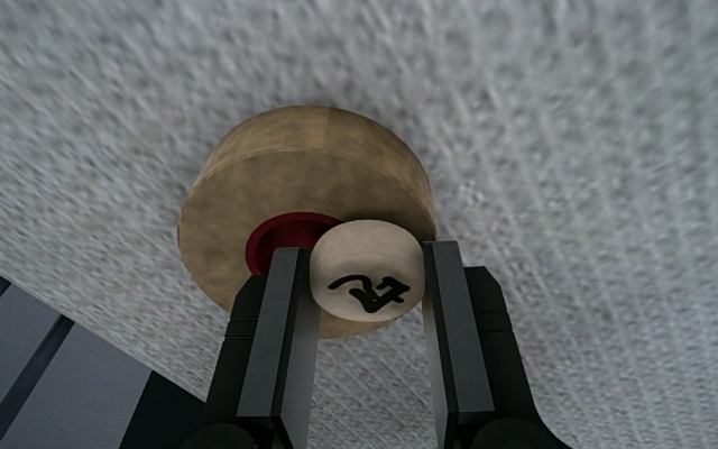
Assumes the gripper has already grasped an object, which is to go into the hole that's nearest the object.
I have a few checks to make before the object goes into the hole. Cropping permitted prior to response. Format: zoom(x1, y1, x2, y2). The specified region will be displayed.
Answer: zoom(160, 40, 540, 420)
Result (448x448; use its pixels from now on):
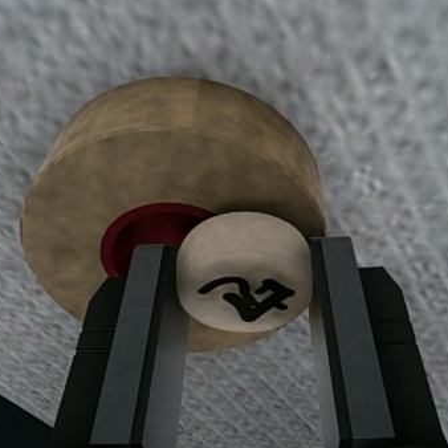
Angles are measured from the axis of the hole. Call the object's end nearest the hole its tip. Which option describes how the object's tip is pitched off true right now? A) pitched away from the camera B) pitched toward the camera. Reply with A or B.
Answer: B
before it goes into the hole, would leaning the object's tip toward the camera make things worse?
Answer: yes
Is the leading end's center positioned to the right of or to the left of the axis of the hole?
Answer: right
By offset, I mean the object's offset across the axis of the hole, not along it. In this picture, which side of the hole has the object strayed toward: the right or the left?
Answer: It has strayed toward the right.
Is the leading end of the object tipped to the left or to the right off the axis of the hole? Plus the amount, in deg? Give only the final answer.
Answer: 1.5° left
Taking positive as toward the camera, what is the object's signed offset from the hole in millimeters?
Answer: +9.1 mm
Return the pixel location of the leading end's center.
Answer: [244, 250]
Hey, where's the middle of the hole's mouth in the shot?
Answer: [175, 261]
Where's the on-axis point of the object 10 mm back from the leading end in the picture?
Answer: [244, 295]
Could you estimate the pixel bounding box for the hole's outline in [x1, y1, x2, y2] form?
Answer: [111, 211, 239, 304]
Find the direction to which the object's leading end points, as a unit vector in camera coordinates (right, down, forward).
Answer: [0.02, -0.74, 0.67]
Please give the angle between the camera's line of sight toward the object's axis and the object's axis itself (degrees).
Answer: 51.3
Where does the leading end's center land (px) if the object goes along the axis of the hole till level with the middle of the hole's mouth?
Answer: [245, 234]
